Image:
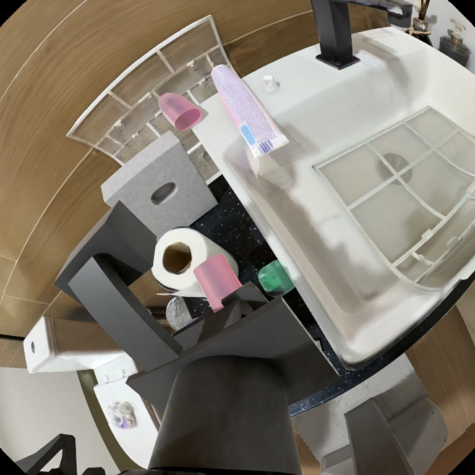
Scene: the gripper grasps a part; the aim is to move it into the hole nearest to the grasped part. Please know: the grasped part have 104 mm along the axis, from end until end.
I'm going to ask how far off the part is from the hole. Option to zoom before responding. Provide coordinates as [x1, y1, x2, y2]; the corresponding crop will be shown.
[90, 100, 300, 310]
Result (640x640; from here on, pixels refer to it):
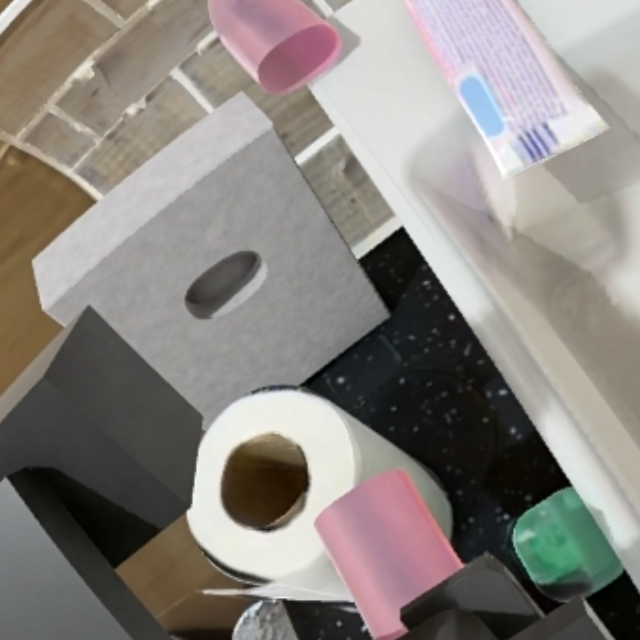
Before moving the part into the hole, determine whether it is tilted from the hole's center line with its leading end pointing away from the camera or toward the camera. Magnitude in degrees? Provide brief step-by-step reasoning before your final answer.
If it were straight, the part would be seen about 64° from end-on
It's seen about 64° from end-on
Its back end leans 64 - 64 = 0°
Final answer: 0°
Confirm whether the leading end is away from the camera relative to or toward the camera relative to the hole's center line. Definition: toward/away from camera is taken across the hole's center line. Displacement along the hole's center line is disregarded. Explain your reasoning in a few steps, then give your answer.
Leading end at (361, 502), hole at (226, 285)
Gap along the axis ≈ 124.4 mm
Pushed straight in, it lands at (222, 278)
Its miss has a component of 8.4 px toward the camera
Scale that way ≈ 1.72 px/mm
Offset = 8.4 / 1.72 = 4.9 mm
Final answer: Toward
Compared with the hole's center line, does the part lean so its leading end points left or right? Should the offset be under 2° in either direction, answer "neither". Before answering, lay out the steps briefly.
Leading end at (361, 502)
30 mm back along its center line: (405, 580)
If it were straight, that would be at (410, 576)
The difference has a component of 6.1 px left
At about 3.31 px/mm, that's 6.1 / 3.31 = 1.8 mm
Its back end leans asin(1.8 / 30) = 3° that way, so its leading end points right
Final answer: Right
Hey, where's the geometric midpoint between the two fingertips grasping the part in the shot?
(435, 619)
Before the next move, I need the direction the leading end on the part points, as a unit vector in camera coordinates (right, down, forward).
[-0.50, -0.73, 0.47]
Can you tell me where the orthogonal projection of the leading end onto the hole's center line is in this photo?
(364, 508)
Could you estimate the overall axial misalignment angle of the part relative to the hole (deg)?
4°
